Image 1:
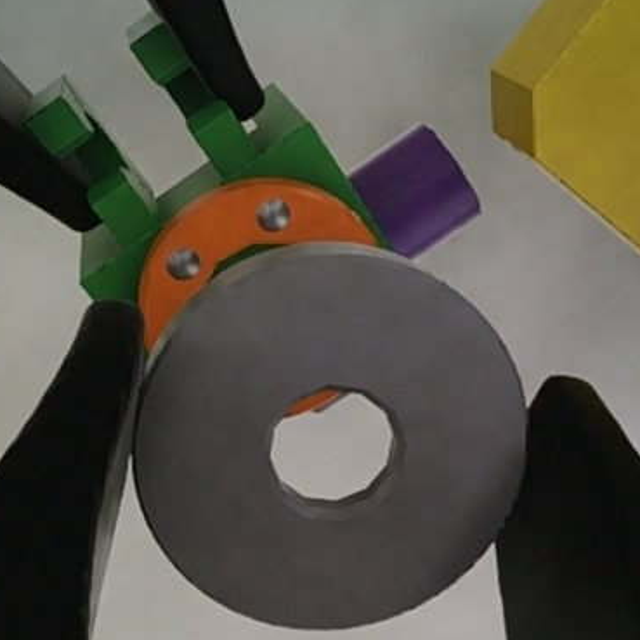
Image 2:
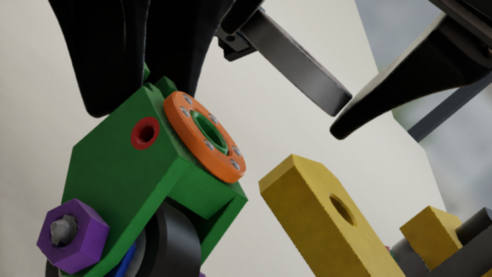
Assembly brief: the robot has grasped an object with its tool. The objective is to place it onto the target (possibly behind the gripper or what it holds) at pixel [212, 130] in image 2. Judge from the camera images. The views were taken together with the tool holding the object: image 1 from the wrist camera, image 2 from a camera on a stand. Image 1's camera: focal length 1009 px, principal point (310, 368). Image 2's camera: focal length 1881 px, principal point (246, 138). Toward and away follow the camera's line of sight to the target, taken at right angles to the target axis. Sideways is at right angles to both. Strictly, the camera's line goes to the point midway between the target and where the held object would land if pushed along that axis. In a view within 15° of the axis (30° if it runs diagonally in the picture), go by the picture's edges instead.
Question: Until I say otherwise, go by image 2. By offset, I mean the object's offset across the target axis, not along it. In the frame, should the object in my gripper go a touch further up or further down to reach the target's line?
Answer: up
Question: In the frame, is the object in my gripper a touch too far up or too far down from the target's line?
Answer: down
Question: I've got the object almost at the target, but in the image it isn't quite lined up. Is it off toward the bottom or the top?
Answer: bottom
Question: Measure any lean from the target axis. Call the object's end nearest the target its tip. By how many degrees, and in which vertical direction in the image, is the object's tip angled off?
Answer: 7° down
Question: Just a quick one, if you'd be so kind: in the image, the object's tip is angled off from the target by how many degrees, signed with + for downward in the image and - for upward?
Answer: +7°
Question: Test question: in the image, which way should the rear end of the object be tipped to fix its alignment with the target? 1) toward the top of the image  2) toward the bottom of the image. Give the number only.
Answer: 2
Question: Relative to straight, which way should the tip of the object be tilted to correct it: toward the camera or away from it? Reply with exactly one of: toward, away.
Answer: away
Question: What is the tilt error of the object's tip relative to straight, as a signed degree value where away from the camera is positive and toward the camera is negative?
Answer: -8°
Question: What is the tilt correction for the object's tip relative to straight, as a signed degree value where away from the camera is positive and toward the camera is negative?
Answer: +8°
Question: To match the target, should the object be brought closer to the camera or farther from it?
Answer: Farther
